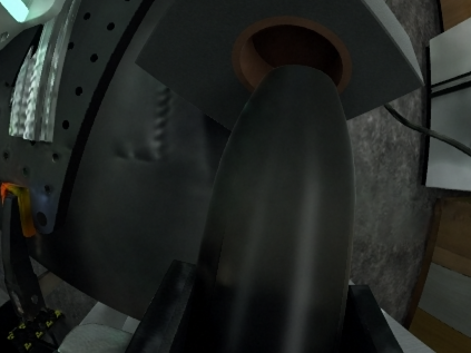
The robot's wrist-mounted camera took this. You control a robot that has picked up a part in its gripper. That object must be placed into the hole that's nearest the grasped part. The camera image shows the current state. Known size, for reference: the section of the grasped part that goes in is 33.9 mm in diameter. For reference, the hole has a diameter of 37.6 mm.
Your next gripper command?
Swing the part's back end 9.1 degrees toward the camera, pivoting on its leading end. Shift the part 4.0 mm left. Then guide it straight in.
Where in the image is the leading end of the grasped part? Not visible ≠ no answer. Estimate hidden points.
[298, 85]
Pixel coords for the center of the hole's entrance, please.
[290, 69]
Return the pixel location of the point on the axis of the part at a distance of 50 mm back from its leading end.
[276, 241]
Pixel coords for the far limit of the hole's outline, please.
[284, 102]
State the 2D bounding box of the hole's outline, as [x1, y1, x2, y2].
[239, 24, 342, 103]
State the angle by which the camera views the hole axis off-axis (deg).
42.8 degrees
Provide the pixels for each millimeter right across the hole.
2.8
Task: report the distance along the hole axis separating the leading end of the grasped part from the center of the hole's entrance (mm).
7.6 mm
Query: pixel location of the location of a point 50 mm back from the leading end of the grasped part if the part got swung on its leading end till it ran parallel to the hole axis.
[271, 238]
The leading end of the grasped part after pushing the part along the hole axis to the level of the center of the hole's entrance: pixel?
[301, 70]
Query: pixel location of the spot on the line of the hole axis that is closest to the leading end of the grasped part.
[287, 84]
